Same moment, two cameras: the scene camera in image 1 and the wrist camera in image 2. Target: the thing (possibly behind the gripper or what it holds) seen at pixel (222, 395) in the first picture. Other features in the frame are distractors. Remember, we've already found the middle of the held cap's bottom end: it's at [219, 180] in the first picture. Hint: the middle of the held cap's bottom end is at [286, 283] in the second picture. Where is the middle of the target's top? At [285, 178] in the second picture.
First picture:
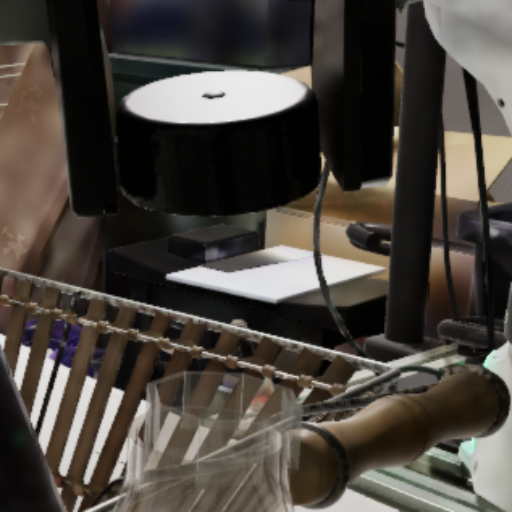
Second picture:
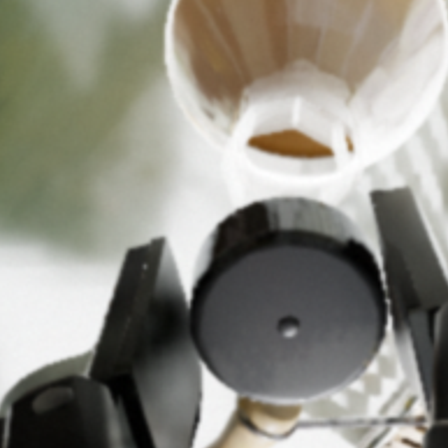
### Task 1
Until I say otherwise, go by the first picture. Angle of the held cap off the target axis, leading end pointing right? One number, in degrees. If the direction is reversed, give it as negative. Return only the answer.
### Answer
5
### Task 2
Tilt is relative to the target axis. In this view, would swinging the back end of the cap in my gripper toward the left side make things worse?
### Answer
Yes
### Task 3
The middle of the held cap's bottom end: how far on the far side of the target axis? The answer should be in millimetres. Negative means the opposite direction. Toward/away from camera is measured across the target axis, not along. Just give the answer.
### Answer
-2
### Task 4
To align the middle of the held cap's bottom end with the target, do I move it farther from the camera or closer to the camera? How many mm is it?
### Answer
Farther, 2 mm
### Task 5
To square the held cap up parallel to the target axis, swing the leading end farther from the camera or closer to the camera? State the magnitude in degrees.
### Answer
Closer, 10°
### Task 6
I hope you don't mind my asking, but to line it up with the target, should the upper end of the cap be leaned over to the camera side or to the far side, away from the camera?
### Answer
Far side
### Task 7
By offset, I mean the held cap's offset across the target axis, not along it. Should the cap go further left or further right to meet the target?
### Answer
right
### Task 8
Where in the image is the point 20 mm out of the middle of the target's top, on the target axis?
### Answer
[229, 273]
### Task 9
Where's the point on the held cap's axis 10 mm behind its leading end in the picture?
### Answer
[216, 116]
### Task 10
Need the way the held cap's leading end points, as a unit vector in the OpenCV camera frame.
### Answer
[0.12, 0.92, 0.36]
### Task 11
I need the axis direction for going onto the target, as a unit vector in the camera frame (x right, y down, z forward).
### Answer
[0.00, 0.98, 0.22]
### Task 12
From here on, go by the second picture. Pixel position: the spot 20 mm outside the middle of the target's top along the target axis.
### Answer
[279, 240]
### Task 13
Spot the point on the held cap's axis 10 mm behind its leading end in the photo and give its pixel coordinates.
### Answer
[286, 315]
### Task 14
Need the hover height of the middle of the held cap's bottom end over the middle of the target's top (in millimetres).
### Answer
35 mm
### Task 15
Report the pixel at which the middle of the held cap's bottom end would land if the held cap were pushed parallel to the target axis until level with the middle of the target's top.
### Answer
[296, 166]
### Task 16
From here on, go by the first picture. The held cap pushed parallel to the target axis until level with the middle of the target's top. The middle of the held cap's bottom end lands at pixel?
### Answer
[207, 399]
